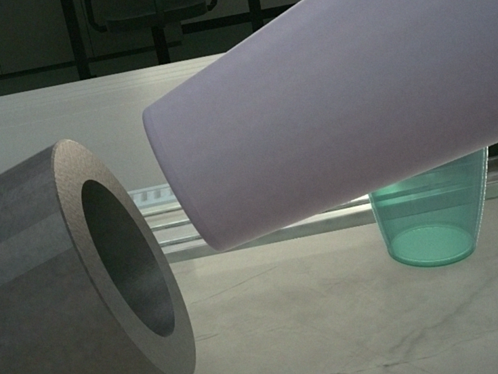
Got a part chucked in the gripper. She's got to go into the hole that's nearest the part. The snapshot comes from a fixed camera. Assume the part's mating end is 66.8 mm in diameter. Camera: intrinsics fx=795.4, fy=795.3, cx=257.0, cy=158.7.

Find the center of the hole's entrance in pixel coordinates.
[130, 256]
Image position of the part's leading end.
[181, 181]
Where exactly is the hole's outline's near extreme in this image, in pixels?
[107, 272]
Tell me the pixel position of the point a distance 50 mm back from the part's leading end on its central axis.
[298, 119]
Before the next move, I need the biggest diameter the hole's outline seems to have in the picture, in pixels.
176 px
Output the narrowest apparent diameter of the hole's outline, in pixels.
49 px
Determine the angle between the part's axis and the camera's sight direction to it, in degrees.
81.8 deg
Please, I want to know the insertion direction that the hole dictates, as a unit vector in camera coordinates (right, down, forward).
[-0.88, 0.48, 0.08]
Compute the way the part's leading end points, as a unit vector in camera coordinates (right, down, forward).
[-0.88, 0.47, 0.04]
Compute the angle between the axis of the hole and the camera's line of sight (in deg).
74.2 deg
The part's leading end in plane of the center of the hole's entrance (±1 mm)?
No
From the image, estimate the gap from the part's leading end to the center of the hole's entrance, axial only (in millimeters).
33.4 mm
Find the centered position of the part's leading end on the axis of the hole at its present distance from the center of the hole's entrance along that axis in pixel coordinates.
[204, 216]
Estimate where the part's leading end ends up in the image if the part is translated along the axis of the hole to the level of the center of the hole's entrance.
[104, 223]
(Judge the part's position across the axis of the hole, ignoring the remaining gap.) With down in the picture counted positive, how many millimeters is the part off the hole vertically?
-15.9 mm
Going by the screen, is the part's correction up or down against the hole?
The correction is down on the screen.
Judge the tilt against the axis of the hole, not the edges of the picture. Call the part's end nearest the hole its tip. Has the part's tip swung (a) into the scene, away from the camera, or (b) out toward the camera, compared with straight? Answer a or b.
b
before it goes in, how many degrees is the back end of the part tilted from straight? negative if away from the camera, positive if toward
-1.9°
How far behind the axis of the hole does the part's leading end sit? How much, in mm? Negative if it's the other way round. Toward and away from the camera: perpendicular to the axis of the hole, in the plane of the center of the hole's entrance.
-9.5
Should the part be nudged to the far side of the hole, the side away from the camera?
Yes
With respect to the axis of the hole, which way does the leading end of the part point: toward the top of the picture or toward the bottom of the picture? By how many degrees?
Up, 0.4 deg
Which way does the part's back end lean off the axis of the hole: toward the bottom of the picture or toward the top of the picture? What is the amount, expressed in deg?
Down, 0.4 deg
